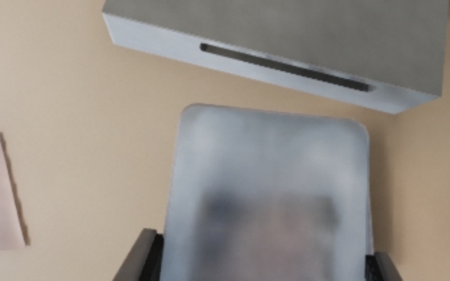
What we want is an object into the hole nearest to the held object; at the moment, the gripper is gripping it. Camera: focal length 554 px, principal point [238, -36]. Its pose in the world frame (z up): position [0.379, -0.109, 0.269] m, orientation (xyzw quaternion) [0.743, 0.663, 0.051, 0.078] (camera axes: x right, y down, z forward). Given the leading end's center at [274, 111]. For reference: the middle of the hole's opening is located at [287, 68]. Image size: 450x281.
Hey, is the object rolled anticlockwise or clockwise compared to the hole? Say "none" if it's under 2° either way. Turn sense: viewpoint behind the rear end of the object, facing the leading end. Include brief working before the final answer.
Across its leading end, its midline runs from [187, 102] to [361, 120]
Matched to the hole, that would run from [187, 102] to [359, 121]
So it's rolled about 5° anticlockwise
Final answer: Anticlockwise
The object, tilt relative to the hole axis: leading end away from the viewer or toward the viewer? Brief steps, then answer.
If it were straight, the object would be seen about 80° from end-on
It's seen about 85° from end-on
Its rear end leans 85 - 80 = 5° away from the viewer, so its leading end points toward the viewer
Final answer: Toward
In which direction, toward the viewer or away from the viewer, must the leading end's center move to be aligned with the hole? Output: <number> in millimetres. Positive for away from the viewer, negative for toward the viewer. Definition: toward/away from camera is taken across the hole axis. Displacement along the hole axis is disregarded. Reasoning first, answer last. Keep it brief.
Leading end at [274, 111], hole at [287, 68]
Gap along the axis ≈ 18.1 mm
Pushed straight in, it lands at [284, 59]
Its miss has a component of 8.2 px toward the viewer
Scale that way ≈ 0.73 px/mm
Offset = 8.2 / 0.73 = 11.2 mm
Final answer: 11.2
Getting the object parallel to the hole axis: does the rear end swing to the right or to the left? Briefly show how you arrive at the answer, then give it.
Leading end at [274, 111]
30 mm back along its center line: [266, 209]
If it were straight, that would be at [255, 207]
The difference has a component of 11.4 px to the right
At about 3.23 px/mm, that's 11.4 / 3.23 = 3.5 mm
Its rear end leans asin(3.5 / 30) = 7° that way, so its leading end points to the left
Final answer: Left
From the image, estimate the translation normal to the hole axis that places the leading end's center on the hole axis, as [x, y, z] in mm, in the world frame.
[6.9, 0.8, -9.0]
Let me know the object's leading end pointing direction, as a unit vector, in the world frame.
[-0.84, 0.18, -0.50]
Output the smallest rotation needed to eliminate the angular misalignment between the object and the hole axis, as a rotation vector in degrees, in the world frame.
[3, -5, -6]
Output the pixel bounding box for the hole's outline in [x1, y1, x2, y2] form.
[198, 42, 380, 92]
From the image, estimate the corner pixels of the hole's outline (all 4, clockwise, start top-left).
[200, 42], [380, 87], [369, 92], [198, 50]
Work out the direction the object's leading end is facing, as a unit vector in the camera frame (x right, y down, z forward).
[0.10, -0.94, 0.33]
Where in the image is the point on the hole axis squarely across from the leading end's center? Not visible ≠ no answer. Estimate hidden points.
[277, 118]
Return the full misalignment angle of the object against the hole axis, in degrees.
8
